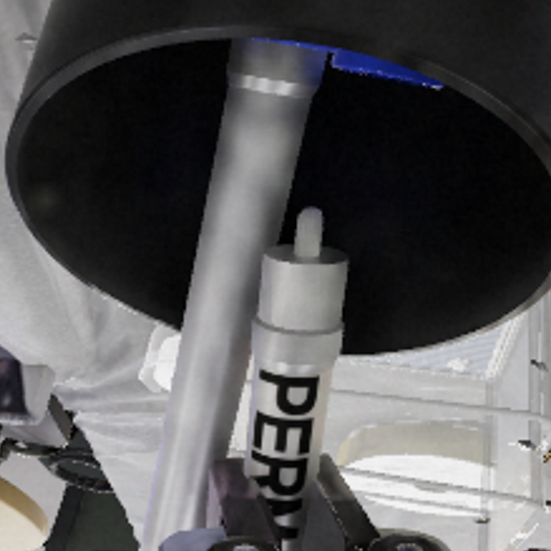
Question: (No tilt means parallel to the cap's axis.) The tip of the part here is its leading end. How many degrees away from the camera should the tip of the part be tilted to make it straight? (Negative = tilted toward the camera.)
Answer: 5°
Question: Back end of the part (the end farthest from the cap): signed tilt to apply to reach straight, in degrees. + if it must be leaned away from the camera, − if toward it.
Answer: -5°
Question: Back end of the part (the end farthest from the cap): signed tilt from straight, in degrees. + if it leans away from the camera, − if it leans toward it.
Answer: 5°
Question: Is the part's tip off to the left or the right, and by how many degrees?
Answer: The left, 9°
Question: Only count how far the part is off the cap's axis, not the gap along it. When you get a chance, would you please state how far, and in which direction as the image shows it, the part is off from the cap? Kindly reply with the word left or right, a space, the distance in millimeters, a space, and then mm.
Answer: left 5.4 mm
